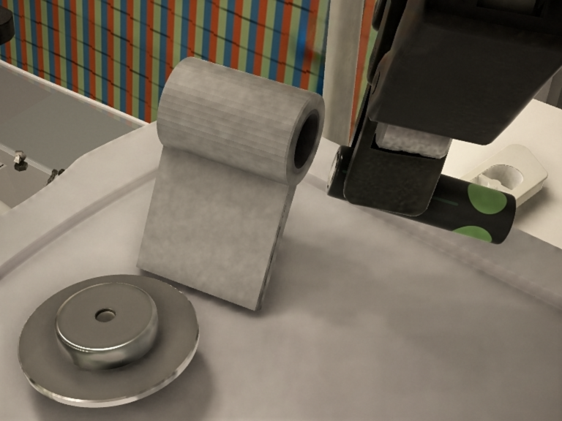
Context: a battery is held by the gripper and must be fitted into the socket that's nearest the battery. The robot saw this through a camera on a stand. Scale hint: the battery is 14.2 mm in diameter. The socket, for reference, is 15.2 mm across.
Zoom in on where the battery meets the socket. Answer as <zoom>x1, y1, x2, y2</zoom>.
<zoom>200, 40, 510, 350</zoom>
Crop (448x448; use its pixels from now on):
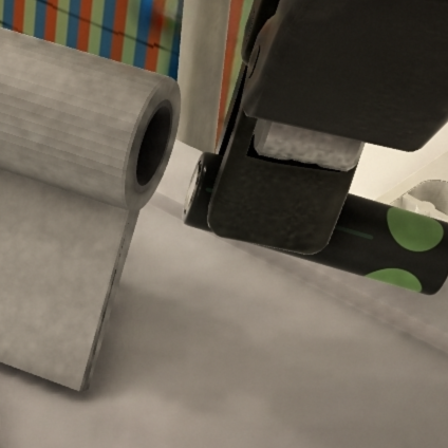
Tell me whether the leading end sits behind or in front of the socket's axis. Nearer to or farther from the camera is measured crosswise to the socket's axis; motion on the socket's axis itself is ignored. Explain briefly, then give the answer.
Leading end at [191, 186], socket at [153, 146]
Gap along the axis ≈ 7.7 mm
Pushed straight in, it lands at [153, 174]
Its miss has a component of 8.3 px away from the viewer
Scale that way ≈ 1.56 px/mm
Offset = 8.3 / 1.56 = 5.3 mm
Answer: Behind
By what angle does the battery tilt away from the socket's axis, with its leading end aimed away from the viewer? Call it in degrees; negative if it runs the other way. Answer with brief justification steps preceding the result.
If it were straight, the battery would be seen about 75° from end-on
It's seen about 97° from end-on
Its back end leans 97 - 75 = 22° away from the viewer, so its leading end points toward the viewer
Answer: -22
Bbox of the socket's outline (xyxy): [136, 105, 170, 185]
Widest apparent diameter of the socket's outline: 83 px
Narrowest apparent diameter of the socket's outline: 24 px
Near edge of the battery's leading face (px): [196, 188]
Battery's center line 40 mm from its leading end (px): [395, 246]
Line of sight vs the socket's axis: 73 deg
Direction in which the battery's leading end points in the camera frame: [-0.96, -0.28, -0.08]
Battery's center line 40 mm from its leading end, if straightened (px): [400, 252]
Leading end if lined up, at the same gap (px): [192, 158]
